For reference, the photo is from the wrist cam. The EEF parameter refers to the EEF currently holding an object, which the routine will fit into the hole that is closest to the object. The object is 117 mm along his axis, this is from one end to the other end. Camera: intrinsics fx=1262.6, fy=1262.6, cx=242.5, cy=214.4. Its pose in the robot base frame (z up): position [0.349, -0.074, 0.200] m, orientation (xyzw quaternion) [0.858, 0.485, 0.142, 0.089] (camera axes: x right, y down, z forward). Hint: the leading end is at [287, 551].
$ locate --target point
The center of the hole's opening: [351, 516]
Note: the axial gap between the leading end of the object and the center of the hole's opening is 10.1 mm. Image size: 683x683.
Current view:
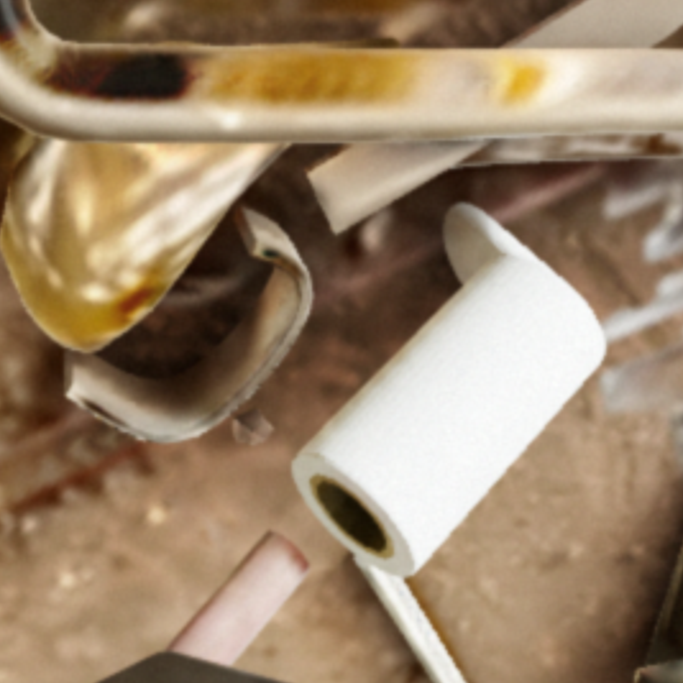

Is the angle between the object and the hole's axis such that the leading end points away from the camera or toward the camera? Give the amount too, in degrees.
away, 3°
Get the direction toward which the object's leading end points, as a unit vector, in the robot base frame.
[-0.02, 0.85, -0.53]
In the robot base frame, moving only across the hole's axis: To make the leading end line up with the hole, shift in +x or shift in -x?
+x
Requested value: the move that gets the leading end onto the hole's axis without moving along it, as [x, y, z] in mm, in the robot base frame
[2.6, 0.8, 1.4]
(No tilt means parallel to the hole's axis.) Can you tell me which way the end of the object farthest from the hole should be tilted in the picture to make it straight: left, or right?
Left
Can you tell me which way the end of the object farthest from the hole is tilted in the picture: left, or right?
Right
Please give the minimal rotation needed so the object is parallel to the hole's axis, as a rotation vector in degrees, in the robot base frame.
[4, 0, -1]
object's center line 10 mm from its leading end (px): [241, 605]
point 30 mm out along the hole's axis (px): [201, 676]
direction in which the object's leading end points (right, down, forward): [0.64, -0.60, 0.48]
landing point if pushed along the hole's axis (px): [335, 500]
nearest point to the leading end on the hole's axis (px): [303, 567]
